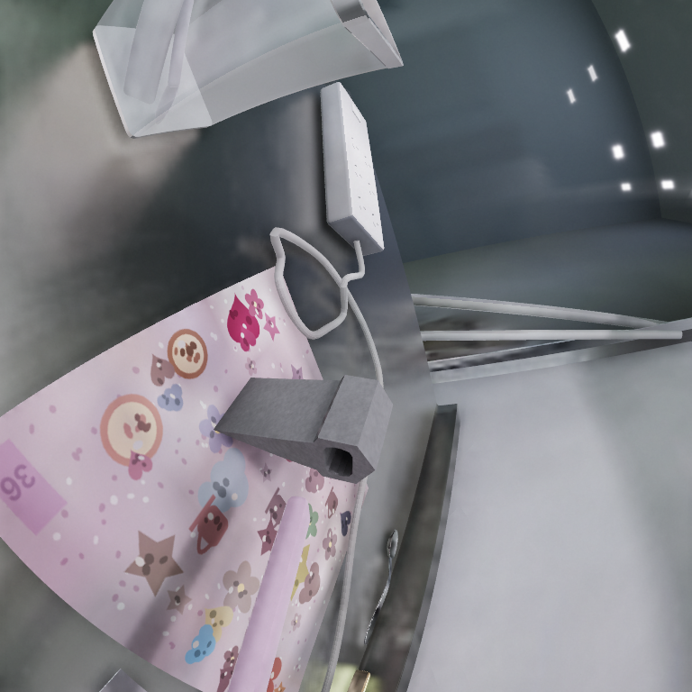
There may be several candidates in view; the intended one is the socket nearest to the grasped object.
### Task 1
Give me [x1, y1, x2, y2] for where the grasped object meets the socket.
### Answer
[180, 410, 420, 650]
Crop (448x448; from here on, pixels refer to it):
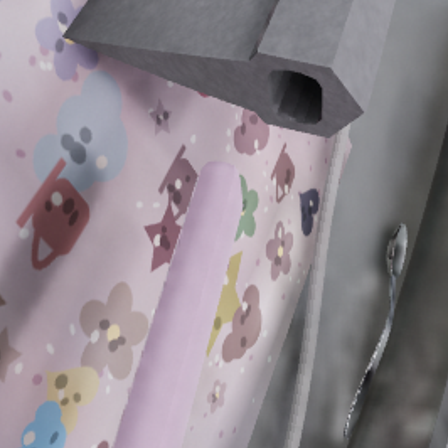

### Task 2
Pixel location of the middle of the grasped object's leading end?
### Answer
(224, 178)

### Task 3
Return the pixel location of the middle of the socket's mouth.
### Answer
(295, 98)

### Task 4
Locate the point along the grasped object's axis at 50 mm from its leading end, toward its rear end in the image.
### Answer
(153, 416)

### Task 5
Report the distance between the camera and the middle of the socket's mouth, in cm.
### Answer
14.3 cm

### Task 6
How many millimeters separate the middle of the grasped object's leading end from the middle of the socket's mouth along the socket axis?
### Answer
24 mm

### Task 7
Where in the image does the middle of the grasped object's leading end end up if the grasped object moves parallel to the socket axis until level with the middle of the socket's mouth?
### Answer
(262, 87)

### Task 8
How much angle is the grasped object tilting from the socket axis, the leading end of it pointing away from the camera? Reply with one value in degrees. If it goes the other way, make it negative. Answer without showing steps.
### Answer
9

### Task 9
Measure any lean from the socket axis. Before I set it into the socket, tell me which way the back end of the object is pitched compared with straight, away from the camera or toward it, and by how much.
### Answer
Toward the camera by 9°

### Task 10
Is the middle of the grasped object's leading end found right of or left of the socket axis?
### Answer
left

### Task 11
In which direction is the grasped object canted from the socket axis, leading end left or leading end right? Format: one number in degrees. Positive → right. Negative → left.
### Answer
-5

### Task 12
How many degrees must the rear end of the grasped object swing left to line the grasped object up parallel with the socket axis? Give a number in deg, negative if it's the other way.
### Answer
5
